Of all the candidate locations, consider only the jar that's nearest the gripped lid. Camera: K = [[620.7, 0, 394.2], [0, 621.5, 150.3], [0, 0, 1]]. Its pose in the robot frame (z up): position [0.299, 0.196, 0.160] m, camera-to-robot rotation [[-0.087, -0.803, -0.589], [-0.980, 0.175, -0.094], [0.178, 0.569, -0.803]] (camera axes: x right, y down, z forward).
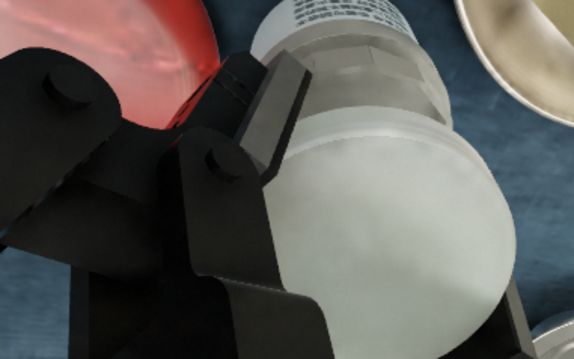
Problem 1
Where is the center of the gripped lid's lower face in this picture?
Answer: (362,235)
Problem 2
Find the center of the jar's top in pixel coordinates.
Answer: (355,156)
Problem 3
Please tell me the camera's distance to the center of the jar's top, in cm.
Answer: 14.0 cm
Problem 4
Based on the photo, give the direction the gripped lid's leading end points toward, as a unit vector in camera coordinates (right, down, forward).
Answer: [-0.14, -0.47, 0.87]
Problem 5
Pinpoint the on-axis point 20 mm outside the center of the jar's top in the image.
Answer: (368,214)
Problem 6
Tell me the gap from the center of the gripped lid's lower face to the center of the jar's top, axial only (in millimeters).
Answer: 28.4
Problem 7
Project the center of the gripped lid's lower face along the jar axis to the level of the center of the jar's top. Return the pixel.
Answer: (344,147)
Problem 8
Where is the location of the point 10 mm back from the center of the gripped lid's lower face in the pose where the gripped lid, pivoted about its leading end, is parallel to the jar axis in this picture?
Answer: (370,274)
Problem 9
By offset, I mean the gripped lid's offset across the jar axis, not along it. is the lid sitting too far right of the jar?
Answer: no
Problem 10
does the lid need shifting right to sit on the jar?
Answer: yes
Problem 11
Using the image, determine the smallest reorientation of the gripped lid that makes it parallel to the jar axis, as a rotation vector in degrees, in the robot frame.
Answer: [1, -7, 0]
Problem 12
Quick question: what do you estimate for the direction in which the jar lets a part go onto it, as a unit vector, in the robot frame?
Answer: [0.00, 0.00, -1.00]
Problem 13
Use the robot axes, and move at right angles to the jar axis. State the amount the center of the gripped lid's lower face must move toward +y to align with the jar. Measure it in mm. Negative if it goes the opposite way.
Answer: -2.0
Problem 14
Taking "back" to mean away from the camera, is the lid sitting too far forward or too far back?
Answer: too far forward
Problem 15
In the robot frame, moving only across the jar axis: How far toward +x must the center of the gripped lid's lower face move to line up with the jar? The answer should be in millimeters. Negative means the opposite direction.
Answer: -2.7
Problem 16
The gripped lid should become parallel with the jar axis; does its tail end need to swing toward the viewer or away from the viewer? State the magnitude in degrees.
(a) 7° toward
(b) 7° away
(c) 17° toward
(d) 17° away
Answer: b
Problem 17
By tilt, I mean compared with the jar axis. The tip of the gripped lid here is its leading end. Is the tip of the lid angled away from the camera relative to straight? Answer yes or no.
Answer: yes
